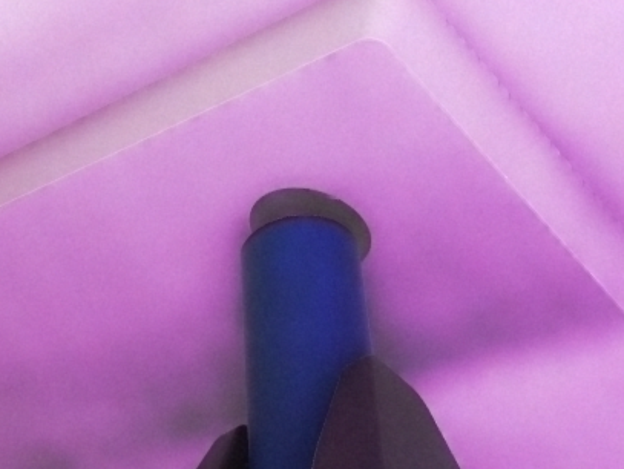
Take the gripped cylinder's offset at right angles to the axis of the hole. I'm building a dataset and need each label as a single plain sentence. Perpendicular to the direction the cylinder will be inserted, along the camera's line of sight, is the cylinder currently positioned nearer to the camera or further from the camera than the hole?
It is positioned nearer to the camera.

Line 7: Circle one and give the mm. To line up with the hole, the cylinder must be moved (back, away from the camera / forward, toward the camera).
Back, away from the camera, 2.9 mm

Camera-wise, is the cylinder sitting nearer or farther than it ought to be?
nearer

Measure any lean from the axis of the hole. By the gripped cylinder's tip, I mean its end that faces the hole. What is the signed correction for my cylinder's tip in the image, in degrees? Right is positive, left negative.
17°

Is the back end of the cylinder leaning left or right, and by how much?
Right, 17°

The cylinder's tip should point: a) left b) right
b
